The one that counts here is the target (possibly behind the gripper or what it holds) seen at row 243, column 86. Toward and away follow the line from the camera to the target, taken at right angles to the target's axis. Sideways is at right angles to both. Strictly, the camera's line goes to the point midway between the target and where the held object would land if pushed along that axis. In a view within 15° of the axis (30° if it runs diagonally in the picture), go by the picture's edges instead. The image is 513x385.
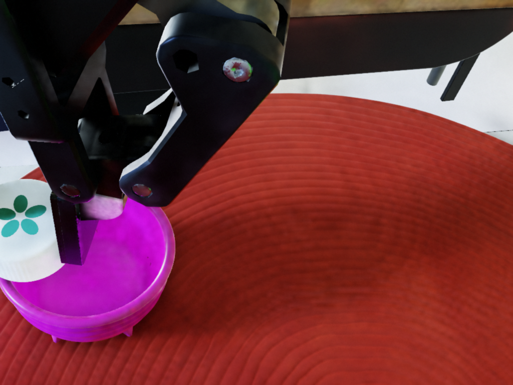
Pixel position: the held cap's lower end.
[29, 241]
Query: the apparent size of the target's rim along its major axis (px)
164 px
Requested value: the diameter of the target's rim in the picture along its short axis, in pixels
132 px
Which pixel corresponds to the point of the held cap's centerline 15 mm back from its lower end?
[20, 218]
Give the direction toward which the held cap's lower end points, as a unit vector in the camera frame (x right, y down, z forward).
[-0.13, 0.55, 0.83]
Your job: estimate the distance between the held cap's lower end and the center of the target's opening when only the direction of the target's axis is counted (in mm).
2.9 mm
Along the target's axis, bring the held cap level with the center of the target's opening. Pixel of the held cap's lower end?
[31, 246]
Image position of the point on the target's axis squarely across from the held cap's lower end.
[86, 239]
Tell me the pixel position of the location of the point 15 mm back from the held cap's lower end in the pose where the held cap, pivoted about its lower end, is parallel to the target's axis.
[22, 214]
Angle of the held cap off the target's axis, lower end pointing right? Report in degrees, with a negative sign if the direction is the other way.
2
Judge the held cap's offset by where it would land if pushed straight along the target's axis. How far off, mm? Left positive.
17.5 mm
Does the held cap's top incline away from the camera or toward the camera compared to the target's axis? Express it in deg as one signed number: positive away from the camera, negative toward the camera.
-5
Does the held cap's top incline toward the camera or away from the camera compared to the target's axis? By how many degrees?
toward, 5°
